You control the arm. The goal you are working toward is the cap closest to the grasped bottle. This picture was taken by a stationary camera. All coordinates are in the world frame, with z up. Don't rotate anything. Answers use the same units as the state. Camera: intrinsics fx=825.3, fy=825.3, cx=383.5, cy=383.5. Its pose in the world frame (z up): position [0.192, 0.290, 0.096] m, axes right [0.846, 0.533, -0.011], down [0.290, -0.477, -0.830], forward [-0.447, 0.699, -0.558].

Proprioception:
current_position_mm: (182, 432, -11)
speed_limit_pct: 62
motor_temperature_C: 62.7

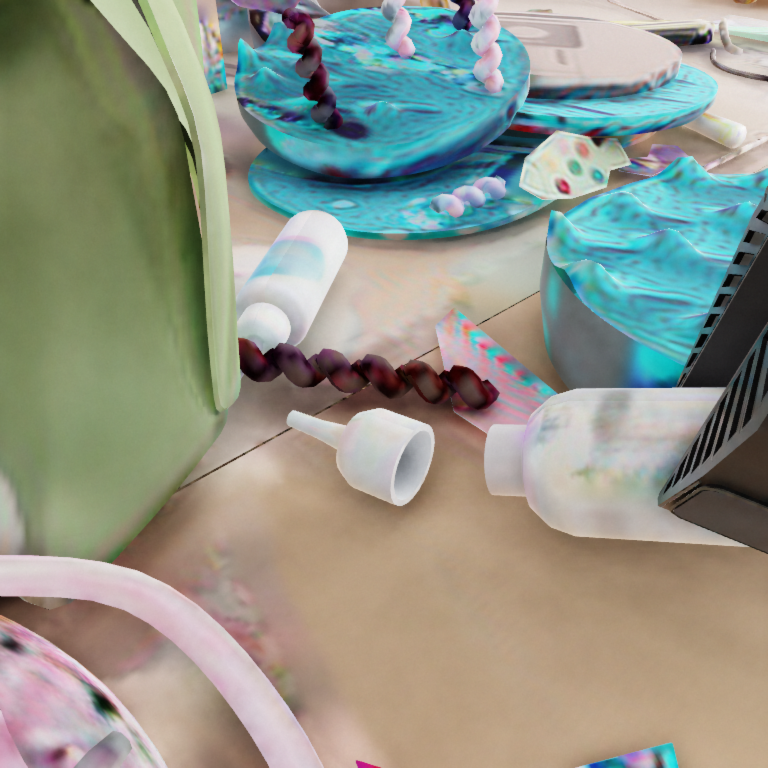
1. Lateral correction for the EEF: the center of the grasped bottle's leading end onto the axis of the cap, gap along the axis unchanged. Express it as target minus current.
(0, -5, -5)

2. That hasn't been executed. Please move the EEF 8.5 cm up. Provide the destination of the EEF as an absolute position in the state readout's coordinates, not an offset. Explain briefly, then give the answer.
Now at (182, 432, -11)
Move by (0, 0, 85)
x: 182 + 0 = 182
y: 432 + 0 = 432
z: -11 + 85 = 74
Final answer: (182, 432, 74)
